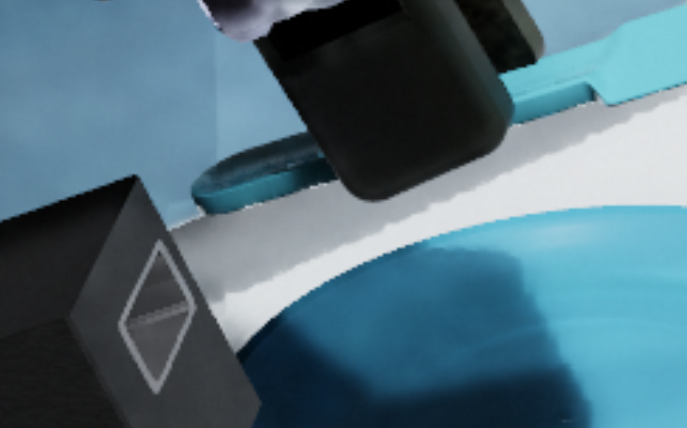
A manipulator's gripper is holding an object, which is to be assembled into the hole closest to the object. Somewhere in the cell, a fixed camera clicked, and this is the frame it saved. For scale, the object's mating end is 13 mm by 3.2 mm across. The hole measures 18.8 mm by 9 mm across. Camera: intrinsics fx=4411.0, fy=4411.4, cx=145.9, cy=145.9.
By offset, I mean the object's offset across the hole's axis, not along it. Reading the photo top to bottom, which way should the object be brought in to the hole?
Toward the bottom

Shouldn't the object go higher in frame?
No

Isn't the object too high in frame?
Yes

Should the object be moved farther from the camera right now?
No

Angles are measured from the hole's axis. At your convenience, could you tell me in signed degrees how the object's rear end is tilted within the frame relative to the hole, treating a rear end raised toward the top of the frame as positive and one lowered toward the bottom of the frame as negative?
-2°

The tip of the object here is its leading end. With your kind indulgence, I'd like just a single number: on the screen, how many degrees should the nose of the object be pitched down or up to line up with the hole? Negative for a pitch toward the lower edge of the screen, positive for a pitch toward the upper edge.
-2°
